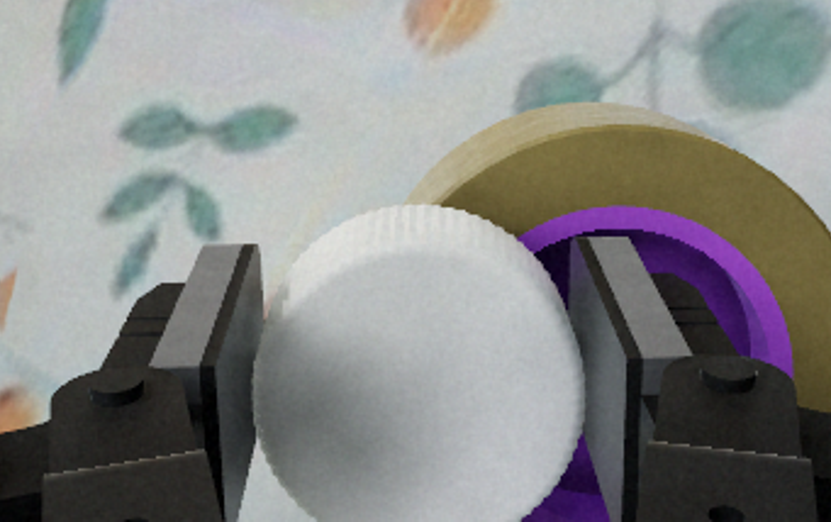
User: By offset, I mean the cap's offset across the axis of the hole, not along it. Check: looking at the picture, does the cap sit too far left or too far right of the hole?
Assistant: Too far left
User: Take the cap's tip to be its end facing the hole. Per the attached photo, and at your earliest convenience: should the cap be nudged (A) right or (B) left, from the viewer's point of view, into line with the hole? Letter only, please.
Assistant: A
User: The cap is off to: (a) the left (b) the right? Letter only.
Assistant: a
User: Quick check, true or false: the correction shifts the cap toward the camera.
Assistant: False
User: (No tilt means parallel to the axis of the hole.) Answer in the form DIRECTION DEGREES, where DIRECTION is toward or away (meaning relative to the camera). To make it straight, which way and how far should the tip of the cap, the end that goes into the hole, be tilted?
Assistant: away 4
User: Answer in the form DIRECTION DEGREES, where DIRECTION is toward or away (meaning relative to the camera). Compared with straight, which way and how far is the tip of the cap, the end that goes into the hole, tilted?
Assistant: toward 4
